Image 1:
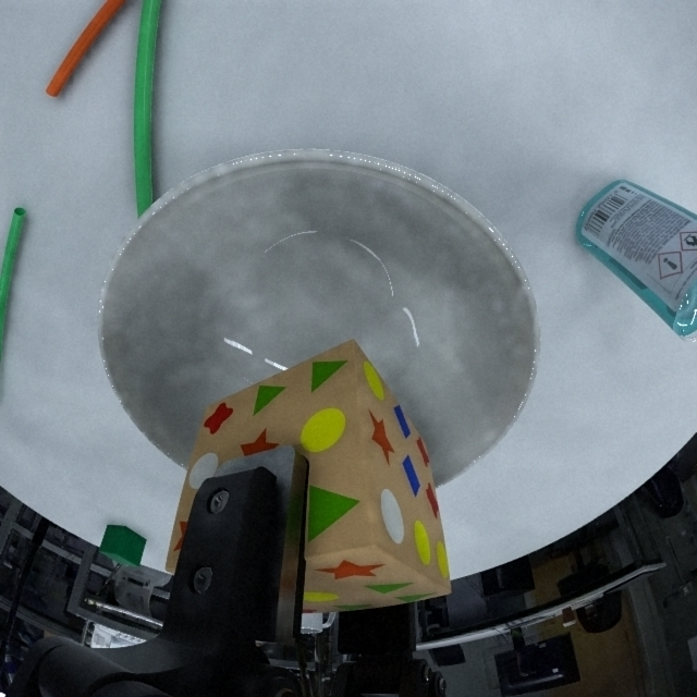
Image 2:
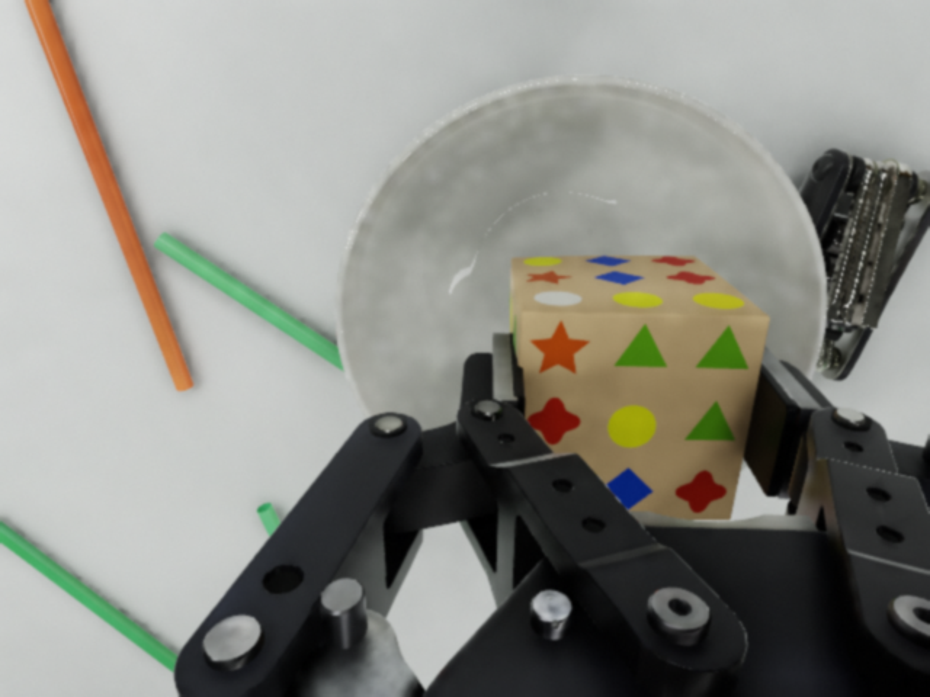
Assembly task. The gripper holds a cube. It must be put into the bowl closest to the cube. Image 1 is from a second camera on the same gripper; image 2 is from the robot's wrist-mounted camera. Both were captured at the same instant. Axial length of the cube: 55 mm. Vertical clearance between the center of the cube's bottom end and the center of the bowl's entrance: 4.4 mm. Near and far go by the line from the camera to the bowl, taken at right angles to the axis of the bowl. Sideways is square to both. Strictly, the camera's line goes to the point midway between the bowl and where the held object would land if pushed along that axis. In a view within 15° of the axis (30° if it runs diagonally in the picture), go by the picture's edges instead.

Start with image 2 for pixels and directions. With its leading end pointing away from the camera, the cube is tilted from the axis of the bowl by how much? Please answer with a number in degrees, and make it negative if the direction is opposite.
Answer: 1
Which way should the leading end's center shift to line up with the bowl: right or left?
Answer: left
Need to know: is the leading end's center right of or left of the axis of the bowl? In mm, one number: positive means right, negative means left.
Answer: 6.2
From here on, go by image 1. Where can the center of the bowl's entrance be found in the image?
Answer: (310, 405)
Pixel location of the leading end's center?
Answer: (321, 426)
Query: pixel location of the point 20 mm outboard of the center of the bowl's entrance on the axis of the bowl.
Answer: (305, 456)
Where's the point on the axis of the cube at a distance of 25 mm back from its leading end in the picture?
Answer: (319, 493)
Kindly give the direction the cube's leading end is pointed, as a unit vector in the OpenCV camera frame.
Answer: [-0.03, -0.61, 0.79]
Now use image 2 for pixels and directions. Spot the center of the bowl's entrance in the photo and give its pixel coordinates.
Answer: (574, 335)
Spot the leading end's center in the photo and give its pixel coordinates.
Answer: (596, 339)
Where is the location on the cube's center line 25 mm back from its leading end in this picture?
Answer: (610, 372)
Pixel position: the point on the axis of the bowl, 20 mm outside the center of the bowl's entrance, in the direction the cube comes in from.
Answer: (581, 361)
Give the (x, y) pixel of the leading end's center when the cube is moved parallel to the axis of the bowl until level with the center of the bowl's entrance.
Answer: (594, 334)
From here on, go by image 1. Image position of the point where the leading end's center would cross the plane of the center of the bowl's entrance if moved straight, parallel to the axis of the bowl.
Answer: (322, 416)
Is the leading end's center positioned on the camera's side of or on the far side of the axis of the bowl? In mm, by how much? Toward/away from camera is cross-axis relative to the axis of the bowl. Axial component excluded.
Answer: far side, 5.1 mm
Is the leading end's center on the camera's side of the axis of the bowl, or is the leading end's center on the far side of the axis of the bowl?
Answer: far side
